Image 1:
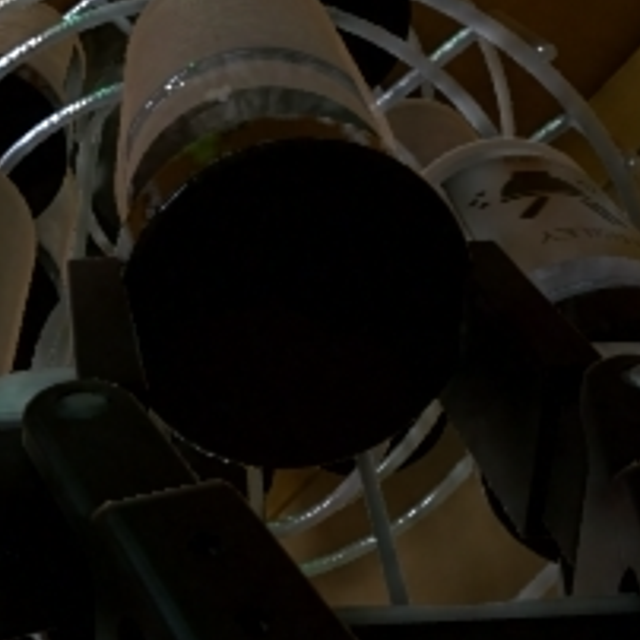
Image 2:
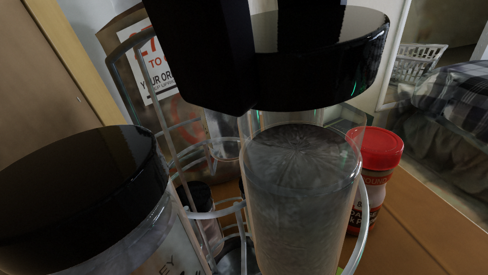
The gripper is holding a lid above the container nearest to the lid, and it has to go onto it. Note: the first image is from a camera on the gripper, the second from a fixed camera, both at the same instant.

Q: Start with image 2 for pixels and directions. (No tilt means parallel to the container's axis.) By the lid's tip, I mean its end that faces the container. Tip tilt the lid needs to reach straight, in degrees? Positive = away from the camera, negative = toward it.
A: -7°

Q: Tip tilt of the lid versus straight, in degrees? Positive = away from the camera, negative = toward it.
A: +7°

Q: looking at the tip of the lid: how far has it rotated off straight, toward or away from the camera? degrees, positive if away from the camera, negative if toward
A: +7°

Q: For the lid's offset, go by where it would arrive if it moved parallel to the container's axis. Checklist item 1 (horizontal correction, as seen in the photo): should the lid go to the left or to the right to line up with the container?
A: Right

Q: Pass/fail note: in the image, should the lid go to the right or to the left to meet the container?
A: To the right
